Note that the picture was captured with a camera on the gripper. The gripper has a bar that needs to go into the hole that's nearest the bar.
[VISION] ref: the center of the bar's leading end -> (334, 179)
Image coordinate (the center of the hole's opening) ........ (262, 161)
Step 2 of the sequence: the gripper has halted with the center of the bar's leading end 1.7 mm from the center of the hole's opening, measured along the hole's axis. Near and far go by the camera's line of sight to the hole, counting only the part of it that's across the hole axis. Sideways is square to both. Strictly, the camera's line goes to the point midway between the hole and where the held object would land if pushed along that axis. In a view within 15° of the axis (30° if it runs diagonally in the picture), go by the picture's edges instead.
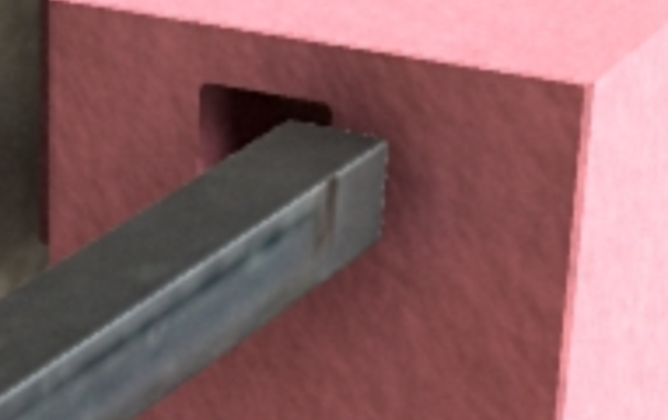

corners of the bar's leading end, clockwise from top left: (287, 116), (390, 137), (382, 243), (281, 220)
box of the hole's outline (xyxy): [196, 80, 332, 241]
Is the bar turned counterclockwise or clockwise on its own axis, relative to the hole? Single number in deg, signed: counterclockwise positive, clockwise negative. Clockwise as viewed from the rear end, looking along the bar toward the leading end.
-1
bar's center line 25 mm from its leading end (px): (214, 260)
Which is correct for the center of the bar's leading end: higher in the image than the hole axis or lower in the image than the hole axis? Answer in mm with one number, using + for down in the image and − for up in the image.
5.7
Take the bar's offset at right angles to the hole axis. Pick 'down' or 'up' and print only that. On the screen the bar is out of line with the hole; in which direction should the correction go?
up
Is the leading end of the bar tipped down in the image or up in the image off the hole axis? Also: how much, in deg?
1 degree down
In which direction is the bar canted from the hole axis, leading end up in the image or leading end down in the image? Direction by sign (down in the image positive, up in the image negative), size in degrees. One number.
1
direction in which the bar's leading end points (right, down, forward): [0.59, -0.35, 0.72]
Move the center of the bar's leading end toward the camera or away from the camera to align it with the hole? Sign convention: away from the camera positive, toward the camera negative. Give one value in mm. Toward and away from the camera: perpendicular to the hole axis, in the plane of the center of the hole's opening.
6.6
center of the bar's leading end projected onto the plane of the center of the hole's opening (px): (342, 174)
